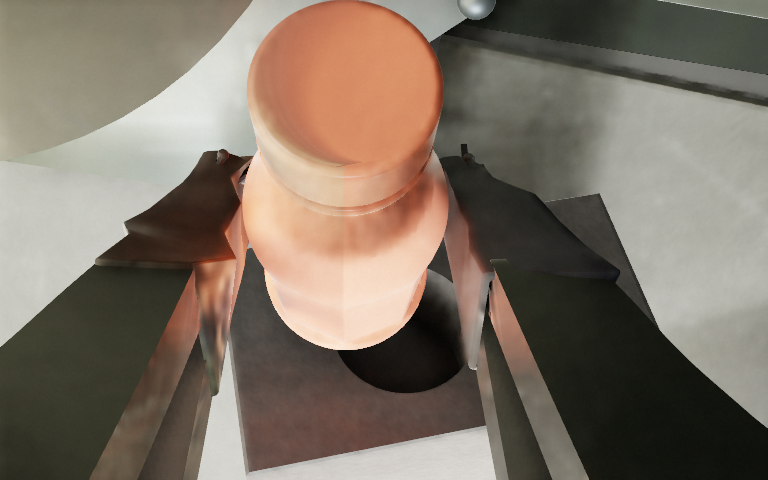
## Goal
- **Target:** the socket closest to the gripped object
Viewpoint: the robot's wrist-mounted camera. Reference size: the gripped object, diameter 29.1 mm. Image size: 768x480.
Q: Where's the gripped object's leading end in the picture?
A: (346, 272)
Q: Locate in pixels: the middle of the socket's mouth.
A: (403, 325)
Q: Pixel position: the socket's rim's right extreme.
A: (475, 331)
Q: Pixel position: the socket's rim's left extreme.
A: (331, 319)
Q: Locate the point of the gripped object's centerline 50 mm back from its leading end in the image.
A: (344, 177)
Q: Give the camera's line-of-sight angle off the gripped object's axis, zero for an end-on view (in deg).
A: 14 degrees
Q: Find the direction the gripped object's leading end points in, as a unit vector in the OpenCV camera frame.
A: [-0.04, 0.28, 0.96]
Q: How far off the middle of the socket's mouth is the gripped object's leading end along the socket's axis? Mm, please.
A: 23 mm
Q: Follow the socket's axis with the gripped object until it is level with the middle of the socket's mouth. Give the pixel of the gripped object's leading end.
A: (345, 329)
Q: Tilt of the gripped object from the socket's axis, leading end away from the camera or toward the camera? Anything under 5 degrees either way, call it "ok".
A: away
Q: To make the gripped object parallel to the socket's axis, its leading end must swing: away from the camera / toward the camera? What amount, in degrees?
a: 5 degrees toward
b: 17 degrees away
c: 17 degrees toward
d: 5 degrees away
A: c
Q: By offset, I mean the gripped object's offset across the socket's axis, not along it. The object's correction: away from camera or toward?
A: Away from the camera.
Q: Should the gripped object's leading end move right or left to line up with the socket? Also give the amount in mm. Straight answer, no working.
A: right, 12 mm
